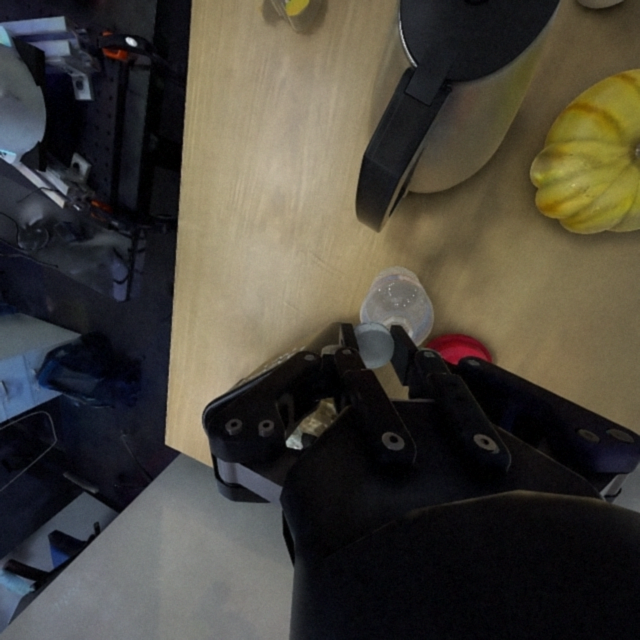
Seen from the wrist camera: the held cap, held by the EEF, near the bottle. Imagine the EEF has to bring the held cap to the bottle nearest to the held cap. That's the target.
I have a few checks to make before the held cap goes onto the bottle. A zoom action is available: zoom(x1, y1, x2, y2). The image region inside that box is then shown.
zoom(310, 240, 450, 380)
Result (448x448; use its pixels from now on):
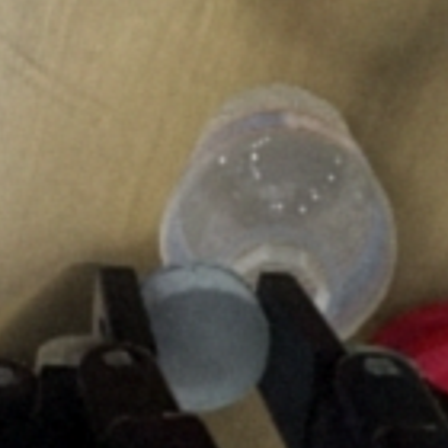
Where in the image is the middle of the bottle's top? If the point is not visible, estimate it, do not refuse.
(274, 302)
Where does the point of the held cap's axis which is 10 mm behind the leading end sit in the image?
(198, 346)
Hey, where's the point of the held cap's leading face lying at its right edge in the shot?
(260, 324)
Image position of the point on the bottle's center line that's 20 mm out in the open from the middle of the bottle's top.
(274, 335)
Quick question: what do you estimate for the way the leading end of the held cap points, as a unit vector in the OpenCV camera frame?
[0.01, -0.37, 0.93]
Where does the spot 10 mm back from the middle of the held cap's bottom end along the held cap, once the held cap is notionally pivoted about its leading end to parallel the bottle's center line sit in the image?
(185, 342)
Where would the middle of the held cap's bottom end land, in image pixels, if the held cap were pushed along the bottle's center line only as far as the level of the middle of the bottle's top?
(200, 281)
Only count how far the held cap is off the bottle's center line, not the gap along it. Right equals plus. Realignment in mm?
17.2 mm
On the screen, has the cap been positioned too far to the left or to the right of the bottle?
It has been positioned too far to the left.
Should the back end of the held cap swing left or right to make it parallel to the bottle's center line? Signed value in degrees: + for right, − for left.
-15
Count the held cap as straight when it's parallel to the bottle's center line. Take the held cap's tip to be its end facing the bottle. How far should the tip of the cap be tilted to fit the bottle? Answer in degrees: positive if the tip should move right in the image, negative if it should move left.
+15°
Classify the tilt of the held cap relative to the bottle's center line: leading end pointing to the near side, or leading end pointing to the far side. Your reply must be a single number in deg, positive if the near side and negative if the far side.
4
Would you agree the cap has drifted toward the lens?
Yes
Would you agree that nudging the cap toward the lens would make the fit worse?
Yes
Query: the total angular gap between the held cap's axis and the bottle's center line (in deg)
15
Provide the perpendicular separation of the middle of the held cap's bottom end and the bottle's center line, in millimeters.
17.5
